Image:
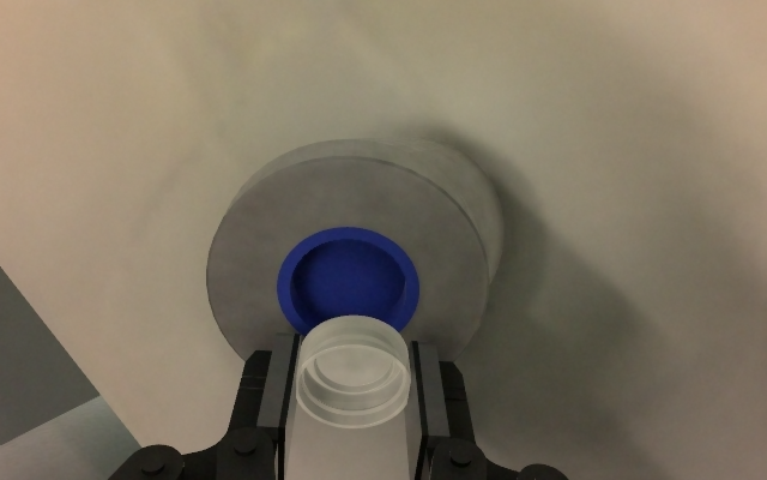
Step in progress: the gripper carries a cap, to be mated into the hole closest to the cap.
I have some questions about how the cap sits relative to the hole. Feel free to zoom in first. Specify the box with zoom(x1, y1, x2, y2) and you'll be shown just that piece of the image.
zoom(210, 180, 510, 480)
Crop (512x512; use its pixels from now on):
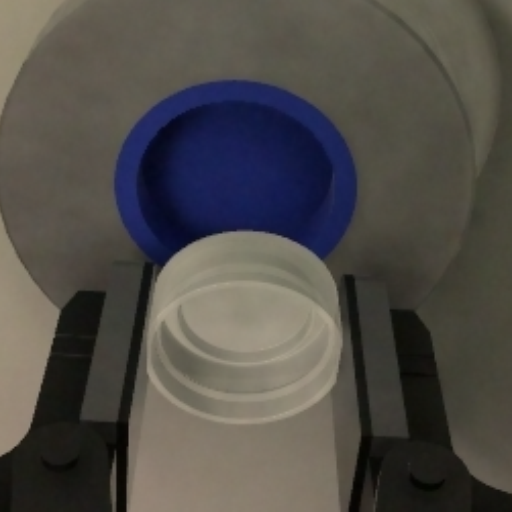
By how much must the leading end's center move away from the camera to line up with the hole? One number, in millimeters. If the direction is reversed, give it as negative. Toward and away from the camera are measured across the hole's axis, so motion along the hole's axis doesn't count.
-20.1
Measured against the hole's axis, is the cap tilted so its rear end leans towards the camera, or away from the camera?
Away
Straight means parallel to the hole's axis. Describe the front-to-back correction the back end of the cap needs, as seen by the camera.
Leaning toward the camera
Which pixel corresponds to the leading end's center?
[245, 299]
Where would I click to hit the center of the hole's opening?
[236, 190]
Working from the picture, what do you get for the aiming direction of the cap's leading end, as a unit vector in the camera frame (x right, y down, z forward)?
[-0.02, -0.55, 0.83]
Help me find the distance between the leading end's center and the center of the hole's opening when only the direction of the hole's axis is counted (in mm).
2.0 mm
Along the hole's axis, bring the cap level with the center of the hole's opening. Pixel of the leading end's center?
[245, 292]
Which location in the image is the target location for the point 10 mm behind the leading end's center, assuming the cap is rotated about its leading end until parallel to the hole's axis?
[243, 336]
